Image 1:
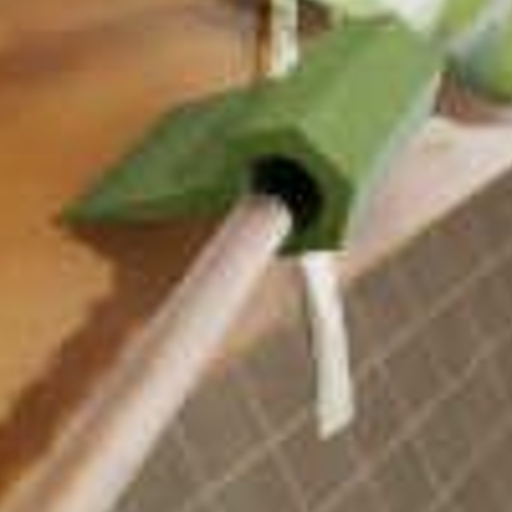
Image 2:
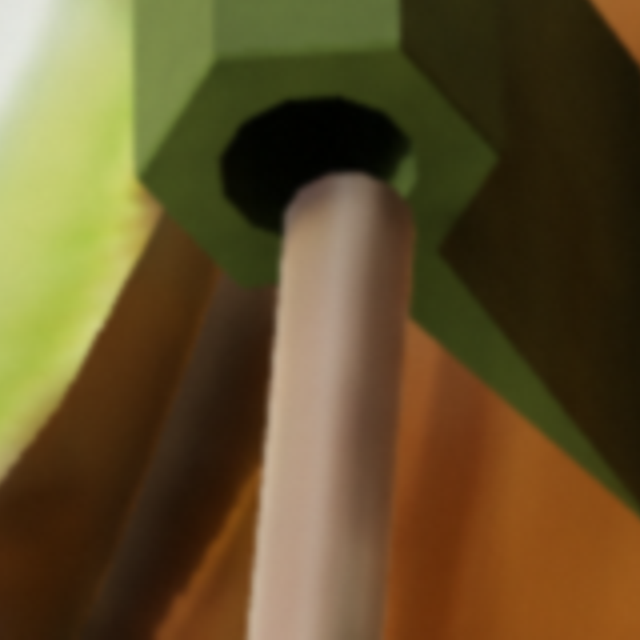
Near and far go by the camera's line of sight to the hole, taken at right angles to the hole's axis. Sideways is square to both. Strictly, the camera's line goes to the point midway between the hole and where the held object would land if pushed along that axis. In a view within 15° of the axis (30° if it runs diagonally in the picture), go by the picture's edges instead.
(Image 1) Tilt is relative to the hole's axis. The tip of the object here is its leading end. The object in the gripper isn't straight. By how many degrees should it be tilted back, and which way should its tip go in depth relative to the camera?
5°, tip toward the camera
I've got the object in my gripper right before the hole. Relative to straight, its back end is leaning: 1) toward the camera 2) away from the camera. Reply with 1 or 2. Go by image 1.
1
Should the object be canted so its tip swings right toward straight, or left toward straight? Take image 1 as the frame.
Right
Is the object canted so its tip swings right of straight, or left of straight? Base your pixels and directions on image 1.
Left
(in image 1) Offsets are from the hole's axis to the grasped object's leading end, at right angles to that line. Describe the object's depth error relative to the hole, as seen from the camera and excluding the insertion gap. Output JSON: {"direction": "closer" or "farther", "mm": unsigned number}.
{"direction": "farther", "mm": 2.3}
